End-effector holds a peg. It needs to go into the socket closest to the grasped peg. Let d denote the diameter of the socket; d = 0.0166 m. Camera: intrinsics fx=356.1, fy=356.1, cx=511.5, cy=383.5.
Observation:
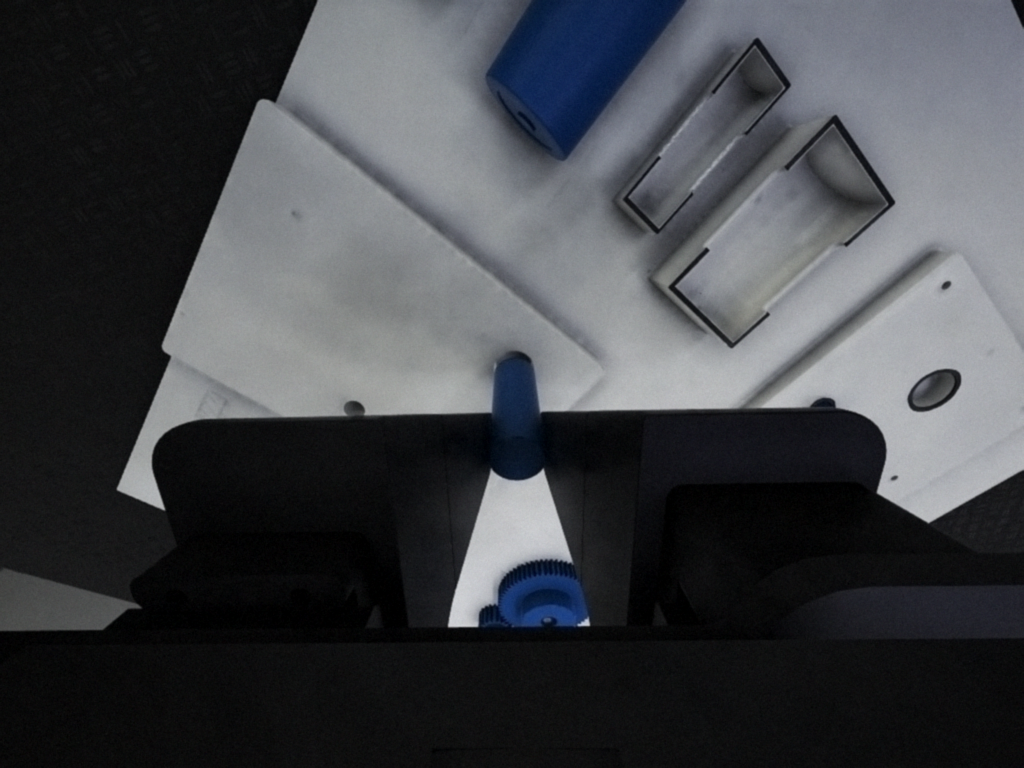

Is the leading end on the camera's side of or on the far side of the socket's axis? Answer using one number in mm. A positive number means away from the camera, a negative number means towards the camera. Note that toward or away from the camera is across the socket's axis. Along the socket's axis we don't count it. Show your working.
Leading end at (514, 375), socket at (513, 369)
Gap along the axis ≈ 10.5 mm
Pushed straight in, it lands at (514, 364)
Its miss has a component of 5.0 px towards the camera
Scale that way ≈ 2.19 px/mm
Offset = 5.0 / 2.19 = 2.3 mm
Final answer: -2.3
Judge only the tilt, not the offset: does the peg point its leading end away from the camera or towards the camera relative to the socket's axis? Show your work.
If it were straight, the peg would be seen about 25° from end-on
It's seen about 29° from end-on
Its tail end leans 29 - 25 = 4° away from the camera, so its leading end points towards the camera
Final answer: towards
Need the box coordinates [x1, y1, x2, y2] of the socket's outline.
[493, 351, 533, 387]
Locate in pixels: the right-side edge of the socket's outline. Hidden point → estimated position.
(534, 368)
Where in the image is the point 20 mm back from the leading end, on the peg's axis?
(515, 403)
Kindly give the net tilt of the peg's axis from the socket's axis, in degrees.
4
